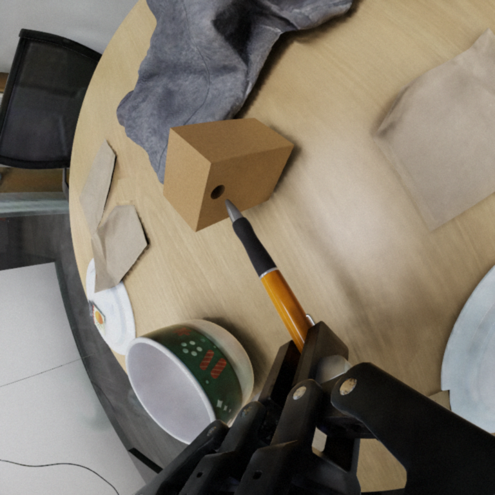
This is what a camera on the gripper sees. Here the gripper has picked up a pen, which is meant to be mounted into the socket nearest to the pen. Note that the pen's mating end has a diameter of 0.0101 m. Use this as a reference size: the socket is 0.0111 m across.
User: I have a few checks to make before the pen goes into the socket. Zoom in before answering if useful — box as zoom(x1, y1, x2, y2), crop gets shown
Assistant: zoom(190, 160, 290, 260)
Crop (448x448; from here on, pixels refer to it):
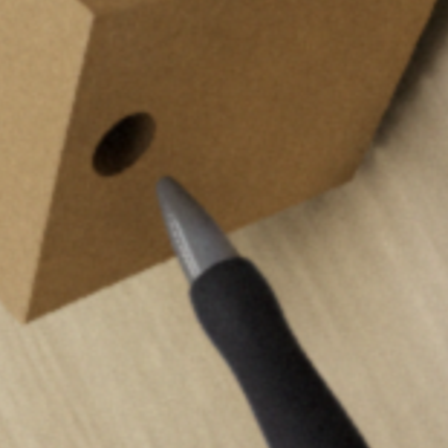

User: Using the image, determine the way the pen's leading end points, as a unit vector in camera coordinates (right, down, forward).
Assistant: [-0.45, -0.80, 0.40]

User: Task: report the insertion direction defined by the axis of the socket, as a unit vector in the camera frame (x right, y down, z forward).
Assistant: [-0.66, -0.69, 0.31]

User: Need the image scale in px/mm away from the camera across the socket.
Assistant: 3.8

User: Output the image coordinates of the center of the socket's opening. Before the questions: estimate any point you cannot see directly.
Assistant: (124, 144)

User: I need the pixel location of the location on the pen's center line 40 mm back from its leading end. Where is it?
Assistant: (303, 423)

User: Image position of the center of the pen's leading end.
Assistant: (163, 181)

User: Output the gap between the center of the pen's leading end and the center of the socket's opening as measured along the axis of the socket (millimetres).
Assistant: 8.4 mm

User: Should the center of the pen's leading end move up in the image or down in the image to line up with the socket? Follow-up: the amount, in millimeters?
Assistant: down, 0.1 mm

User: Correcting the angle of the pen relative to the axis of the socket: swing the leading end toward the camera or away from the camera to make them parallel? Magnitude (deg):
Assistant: toward, 7°

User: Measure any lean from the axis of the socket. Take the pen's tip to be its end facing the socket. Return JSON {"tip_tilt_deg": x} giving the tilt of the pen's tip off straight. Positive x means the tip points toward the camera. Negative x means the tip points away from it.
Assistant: {"tip_tilt_deg": -7}

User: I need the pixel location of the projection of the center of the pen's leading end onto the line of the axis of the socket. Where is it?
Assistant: (162, 181)

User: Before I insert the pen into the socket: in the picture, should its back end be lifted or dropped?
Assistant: Lifted
